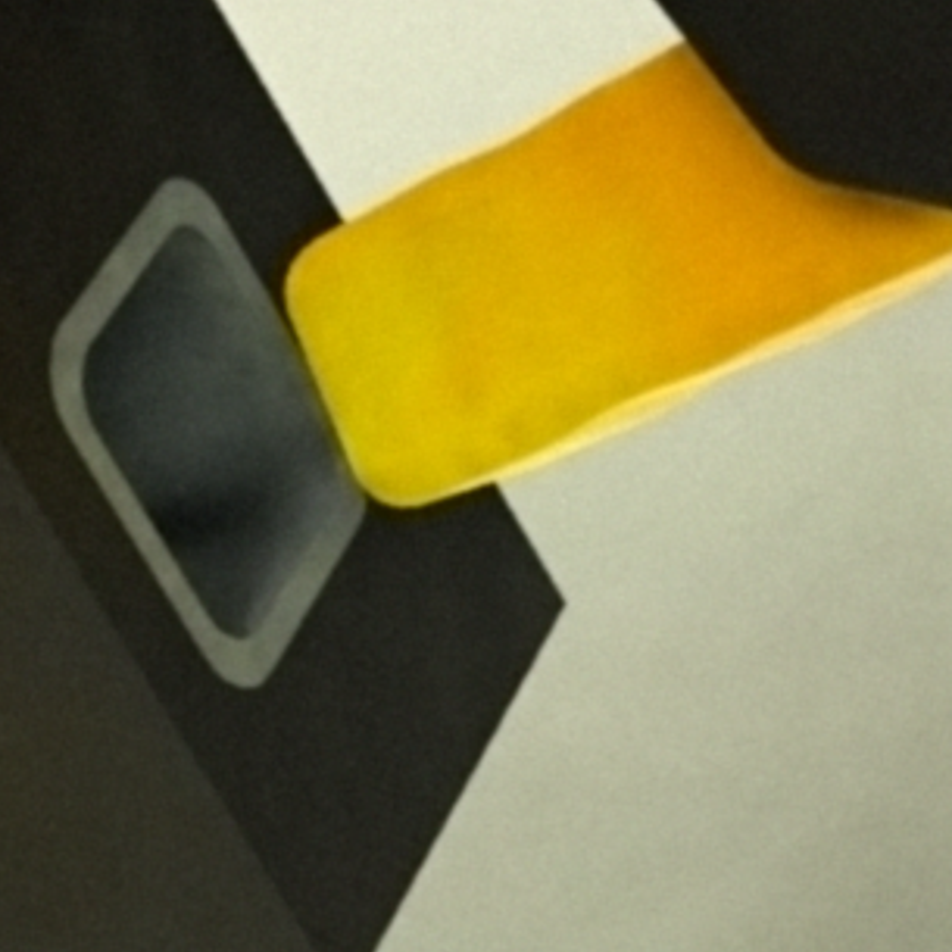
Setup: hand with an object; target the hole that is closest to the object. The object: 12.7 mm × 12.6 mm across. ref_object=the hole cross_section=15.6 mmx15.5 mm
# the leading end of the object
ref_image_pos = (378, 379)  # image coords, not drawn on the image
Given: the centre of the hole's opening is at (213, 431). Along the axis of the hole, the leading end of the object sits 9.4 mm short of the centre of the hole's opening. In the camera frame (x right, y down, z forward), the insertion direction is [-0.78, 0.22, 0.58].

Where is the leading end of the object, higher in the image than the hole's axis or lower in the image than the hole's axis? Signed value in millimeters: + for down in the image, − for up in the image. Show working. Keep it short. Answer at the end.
Leading end at (378, 379), hole at (213, 431)
Gap along the axis ≈ 9.4 mm
Pushed straight in, it lands at (207, 435)
Its miss has a component of 2.2 px down in the image
Scale that way ≈ 22.18 px/mm
Offset = 2.2 / 22.18 = 0.1 mm
Answer: 0.1

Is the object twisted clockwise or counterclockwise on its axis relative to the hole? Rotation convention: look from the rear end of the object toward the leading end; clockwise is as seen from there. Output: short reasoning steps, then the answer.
Across its leading end, its midline runs from (330, 261) to (426, 497)
Matched to the hole, that would run from (299, 282) to (456, 475)
So it's rolled about 25° clockwise
Answer: Clockwise

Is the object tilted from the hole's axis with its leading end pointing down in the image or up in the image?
Down

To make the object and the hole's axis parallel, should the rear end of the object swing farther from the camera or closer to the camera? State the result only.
Farther

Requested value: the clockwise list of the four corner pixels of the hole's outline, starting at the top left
(189, 203), (352, 478), (237, 664), (63, 381)

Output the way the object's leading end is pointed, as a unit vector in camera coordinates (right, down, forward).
[-0.62, 0.28, 0.73]

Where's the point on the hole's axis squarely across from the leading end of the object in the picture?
(383, 375)

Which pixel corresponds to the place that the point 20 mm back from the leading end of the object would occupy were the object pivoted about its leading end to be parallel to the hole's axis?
(767, 251)

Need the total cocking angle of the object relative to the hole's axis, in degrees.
13 degrees
